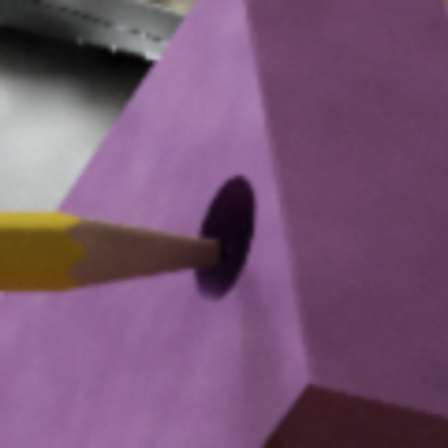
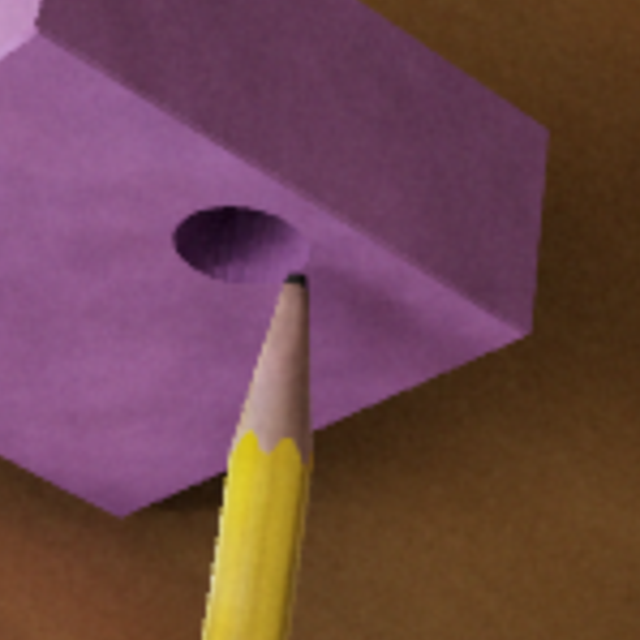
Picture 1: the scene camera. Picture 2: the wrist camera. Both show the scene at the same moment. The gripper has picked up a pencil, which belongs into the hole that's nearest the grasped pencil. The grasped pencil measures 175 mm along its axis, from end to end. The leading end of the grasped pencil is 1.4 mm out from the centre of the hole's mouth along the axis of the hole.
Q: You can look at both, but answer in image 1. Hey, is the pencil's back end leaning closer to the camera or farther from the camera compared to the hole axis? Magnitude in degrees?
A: 1 deg farther

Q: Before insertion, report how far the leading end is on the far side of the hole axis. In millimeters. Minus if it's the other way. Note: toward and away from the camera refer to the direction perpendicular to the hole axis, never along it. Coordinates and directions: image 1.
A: -5.2

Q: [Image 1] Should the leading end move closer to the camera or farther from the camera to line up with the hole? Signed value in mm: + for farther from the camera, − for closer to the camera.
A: 5.2
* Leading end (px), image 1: (231, 253)
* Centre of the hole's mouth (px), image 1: (225, 239)
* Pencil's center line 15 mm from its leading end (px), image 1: (79, 252)
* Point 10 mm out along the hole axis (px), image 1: (130, 215)
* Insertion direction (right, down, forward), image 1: [0.91, 0.24, 0.34]
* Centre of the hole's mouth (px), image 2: (241, 246)
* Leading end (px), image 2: (298, 272)
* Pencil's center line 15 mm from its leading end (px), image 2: (271, 437)
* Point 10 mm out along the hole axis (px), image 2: (223, 343)
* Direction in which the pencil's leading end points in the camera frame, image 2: [0.14, -0.88, 0.45]
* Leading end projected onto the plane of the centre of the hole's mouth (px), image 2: (300, 258)
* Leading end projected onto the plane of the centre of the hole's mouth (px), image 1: (244, 256)
